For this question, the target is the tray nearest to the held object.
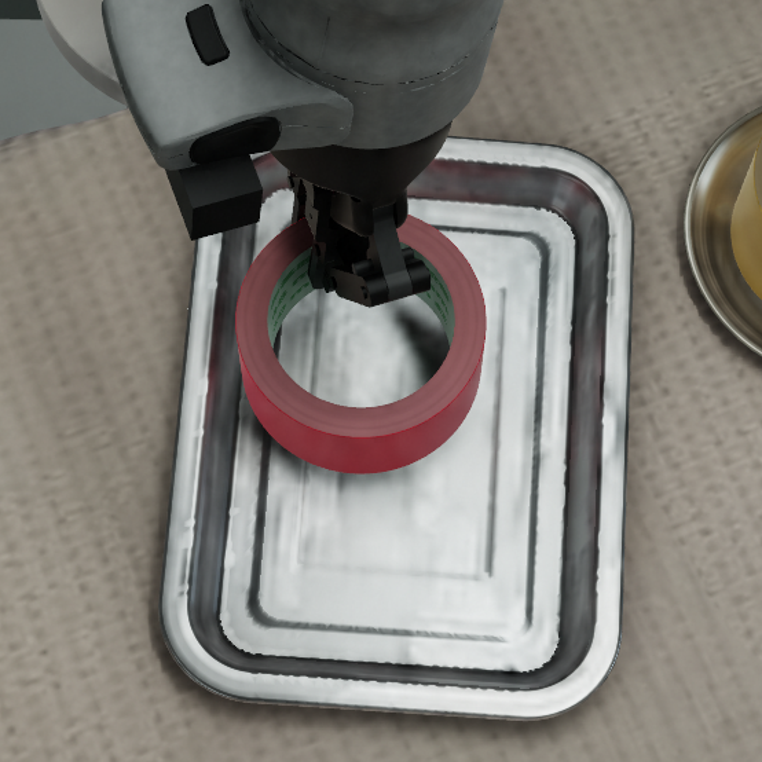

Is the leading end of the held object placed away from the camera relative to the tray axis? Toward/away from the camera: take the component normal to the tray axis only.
yes
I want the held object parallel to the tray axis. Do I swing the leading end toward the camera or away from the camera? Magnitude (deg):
toward, 1 degree
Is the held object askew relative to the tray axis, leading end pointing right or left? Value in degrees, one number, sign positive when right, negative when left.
2
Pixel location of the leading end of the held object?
(361, 360)
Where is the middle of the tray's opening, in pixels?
(405, 408)
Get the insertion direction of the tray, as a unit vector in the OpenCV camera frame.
[-0.08, 0.34, 0.94]
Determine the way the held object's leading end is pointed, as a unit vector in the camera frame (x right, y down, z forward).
[-0.05, 0.32, 0.95]
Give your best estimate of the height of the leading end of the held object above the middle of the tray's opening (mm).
2.6 mm
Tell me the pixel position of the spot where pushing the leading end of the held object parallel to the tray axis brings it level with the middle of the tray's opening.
(361, 362)
